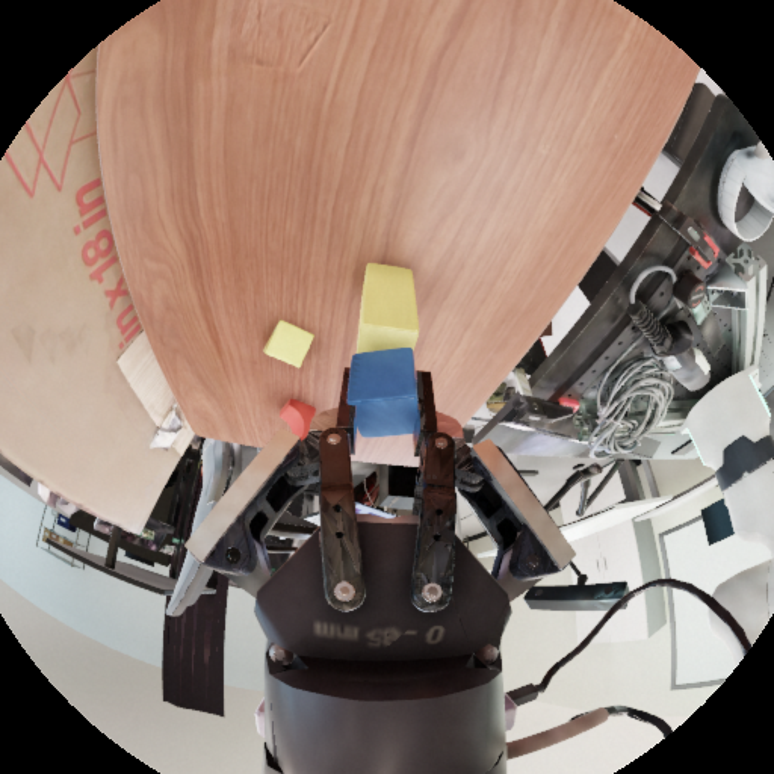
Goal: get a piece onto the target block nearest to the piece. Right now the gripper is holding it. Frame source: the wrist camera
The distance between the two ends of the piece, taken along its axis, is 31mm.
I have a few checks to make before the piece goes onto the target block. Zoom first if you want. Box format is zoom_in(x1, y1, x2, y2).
zoom_in(310, 300, 480, 470)
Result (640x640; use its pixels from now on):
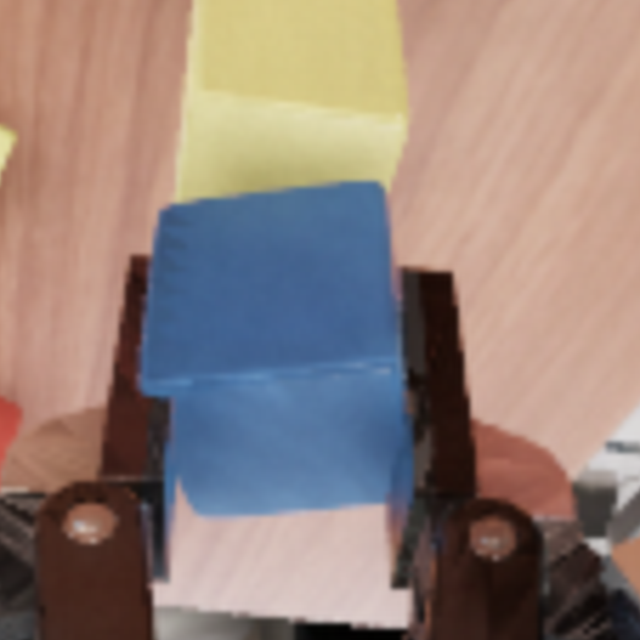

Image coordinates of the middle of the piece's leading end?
(287, 265)

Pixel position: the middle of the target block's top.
(285, 187)

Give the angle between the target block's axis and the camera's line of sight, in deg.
46 degrees

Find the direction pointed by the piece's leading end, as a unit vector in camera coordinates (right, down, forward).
[0.00, -0.76, 0.65]

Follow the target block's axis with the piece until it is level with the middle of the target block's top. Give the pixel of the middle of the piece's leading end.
(287, 223)

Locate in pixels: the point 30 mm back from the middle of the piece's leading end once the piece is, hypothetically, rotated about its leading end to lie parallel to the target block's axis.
(287, 454)

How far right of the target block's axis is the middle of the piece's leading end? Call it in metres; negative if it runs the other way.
0.0003

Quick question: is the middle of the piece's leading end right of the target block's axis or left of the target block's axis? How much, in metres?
Right, 0.0003 m

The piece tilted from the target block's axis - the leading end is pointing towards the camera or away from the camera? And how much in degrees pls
Away, 3 degrees

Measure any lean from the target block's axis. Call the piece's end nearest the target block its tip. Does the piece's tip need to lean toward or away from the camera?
It needs to lean toward the camera.

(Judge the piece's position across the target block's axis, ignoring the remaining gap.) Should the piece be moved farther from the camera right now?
No

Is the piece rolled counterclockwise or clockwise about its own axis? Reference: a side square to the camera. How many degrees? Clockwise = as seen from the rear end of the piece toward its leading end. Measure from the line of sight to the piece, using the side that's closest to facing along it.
Counterclockwise, 9 degrees

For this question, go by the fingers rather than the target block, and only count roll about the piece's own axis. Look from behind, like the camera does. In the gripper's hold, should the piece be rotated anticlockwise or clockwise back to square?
It should be rotated clockwise by 13 degrees.

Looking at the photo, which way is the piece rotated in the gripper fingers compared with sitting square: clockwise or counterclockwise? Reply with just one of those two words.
counterclockwise

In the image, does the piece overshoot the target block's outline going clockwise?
No.

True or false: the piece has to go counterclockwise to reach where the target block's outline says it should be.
False.
